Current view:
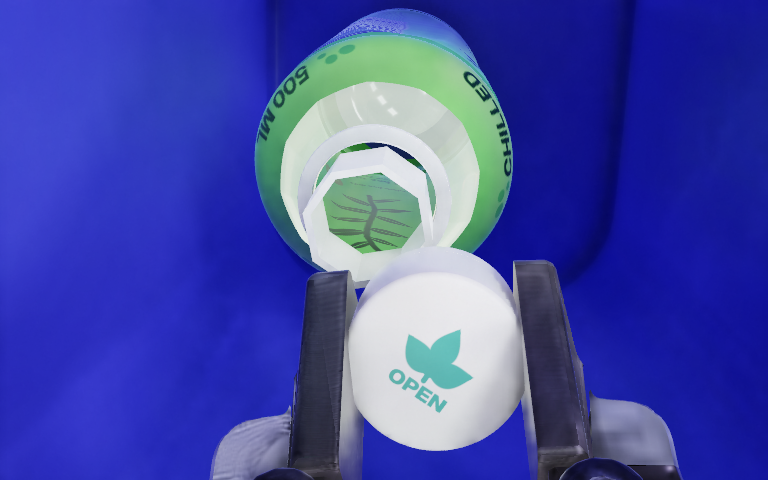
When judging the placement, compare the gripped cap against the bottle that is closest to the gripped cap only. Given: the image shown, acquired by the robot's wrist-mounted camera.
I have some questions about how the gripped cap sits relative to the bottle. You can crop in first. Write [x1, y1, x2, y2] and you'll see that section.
[170, 10, 640, 480]
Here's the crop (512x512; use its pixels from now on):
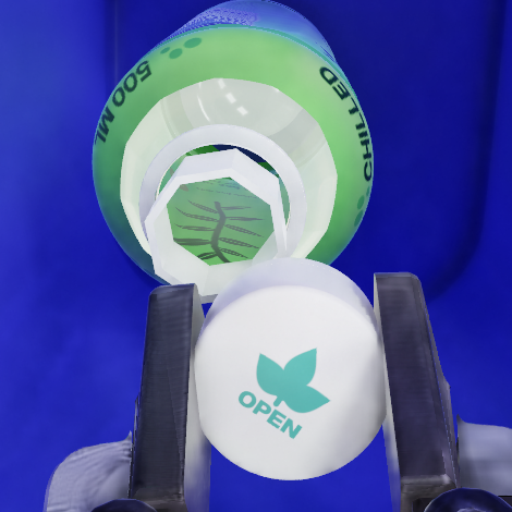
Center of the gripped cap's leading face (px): (291, 345)
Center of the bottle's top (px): (215, 237)
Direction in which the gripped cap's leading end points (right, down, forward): [0.08, -0.18, 0.98]
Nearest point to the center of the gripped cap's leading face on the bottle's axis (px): (211, 252)
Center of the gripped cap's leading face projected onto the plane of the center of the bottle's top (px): (290, 325)
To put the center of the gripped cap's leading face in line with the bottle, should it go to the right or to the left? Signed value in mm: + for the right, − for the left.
-14.3
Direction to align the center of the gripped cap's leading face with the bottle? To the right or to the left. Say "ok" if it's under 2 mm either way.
Left
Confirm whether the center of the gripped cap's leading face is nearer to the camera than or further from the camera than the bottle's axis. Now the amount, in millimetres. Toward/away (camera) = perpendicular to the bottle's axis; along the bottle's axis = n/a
Further, 14.9 mm
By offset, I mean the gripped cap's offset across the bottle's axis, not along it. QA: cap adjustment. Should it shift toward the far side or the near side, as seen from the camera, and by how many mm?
Near side, 14.9 mm
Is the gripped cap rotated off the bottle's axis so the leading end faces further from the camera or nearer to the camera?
Further
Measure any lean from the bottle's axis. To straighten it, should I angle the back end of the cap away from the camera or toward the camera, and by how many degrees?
Away from the camera, 7.3 degrees
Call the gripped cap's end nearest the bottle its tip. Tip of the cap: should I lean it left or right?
Left.
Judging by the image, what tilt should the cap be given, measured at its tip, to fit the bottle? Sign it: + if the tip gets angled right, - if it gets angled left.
-2.3°
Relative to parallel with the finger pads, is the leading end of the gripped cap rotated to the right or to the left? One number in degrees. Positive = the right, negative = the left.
-0.1
